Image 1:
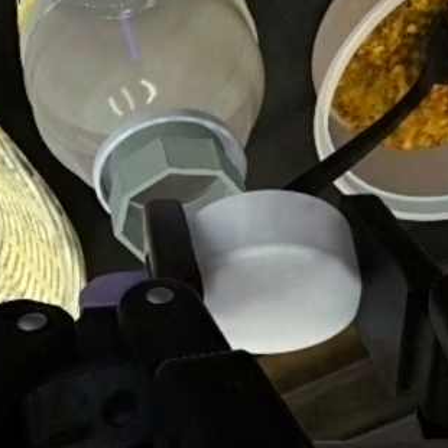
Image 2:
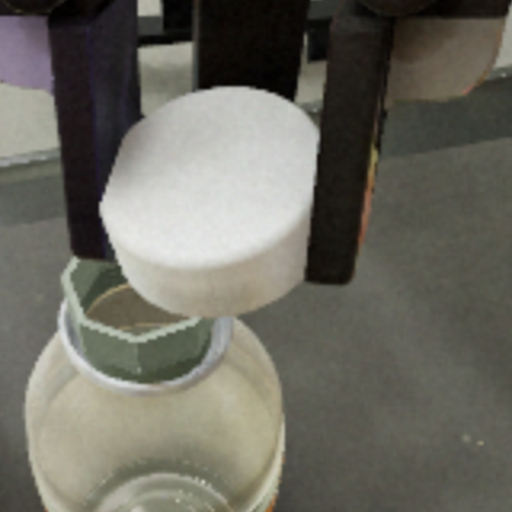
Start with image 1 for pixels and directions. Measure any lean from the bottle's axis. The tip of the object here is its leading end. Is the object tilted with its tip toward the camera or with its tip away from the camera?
It's tilted 3° with its tip toward the camera.
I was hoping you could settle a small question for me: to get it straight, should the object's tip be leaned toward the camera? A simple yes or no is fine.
No
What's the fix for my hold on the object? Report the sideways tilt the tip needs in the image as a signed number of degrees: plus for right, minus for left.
-11°
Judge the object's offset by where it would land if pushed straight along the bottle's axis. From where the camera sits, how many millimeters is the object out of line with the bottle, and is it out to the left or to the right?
13.2 mm, to the right
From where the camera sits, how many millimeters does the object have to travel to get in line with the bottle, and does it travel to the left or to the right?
13.2 mm, to the left
